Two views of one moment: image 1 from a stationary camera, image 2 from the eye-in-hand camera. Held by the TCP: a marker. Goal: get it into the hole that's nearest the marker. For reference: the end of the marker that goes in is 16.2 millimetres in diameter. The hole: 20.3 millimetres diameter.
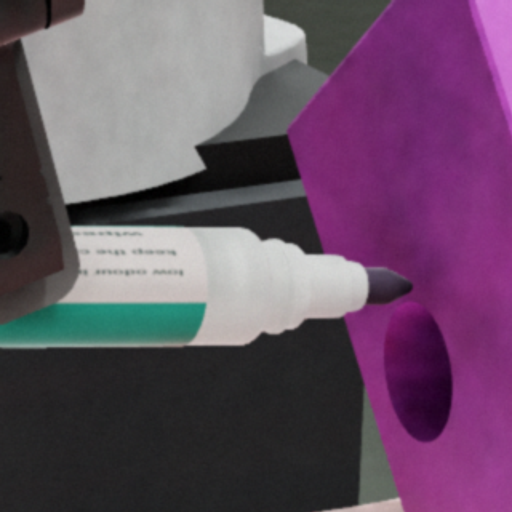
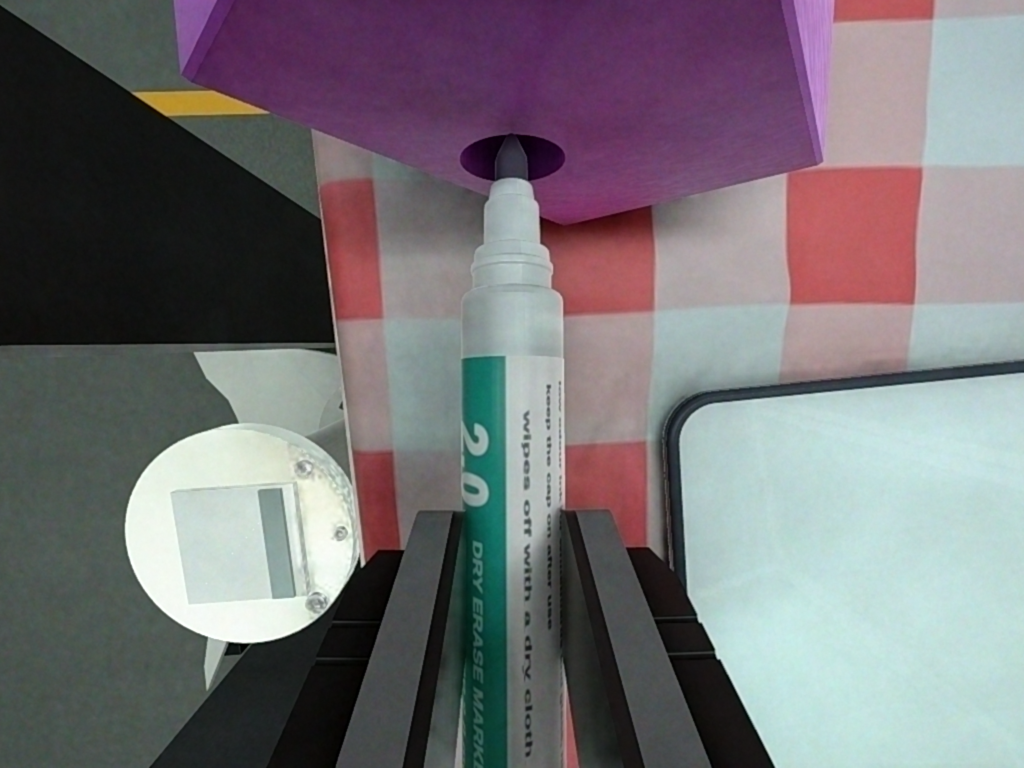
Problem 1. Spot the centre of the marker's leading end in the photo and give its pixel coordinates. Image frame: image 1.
[411, 286]
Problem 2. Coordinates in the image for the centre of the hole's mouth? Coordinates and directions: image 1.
[417, 372]
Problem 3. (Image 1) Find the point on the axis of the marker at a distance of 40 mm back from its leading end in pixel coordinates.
[155, 286]
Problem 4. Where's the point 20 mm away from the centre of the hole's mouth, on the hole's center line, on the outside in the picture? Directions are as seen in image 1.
[292, 389]
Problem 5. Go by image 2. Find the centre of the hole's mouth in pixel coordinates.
[512, 161]
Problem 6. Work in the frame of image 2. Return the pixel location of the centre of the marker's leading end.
[511, 135]
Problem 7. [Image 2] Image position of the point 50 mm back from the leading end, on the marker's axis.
[512, 446]
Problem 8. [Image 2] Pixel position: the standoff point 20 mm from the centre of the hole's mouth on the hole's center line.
[513, 267]
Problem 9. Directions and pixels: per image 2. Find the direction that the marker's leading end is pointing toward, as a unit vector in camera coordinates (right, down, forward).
[0.00, -1.00, 0.01]
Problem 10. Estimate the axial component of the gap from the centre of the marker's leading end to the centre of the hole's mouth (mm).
1.5 mm
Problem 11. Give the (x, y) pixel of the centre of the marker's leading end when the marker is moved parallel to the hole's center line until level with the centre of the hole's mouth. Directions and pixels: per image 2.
[511, 125]
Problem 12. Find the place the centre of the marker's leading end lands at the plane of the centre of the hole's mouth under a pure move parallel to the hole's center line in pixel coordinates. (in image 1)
[420, 285]
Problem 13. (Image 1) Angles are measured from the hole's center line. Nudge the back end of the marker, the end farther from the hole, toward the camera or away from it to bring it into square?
Away from it
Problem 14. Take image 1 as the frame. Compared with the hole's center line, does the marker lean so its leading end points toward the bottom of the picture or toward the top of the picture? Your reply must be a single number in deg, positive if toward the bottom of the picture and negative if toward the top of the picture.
6
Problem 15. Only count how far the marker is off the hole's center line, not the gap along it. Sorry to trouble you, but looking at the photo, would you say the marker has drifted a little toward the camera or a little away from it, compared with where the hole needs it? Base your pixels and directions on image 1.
toward
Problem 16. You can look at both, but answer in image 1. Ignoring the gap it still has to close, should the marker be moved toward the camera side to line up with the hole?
No
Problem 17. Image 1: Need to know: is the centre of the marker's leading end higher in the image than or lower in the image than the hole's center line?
higher
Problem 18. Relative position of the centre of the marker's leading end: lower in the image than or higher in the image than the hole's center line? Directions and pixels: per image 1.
higher
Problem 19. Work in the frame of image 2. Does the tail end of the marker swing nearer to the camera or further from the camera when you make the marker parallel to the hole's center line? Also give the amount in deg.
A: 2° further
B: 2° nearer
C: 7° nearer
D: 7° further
D
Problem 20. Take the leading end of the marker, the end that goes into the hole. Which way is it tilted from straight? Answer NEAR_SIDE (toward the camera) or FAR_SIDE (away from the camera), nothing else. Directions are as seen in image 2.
FAR_SIDE
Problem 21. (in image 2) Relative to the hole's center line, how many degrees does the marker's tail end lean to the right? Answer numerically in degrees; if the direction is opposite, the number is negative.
0
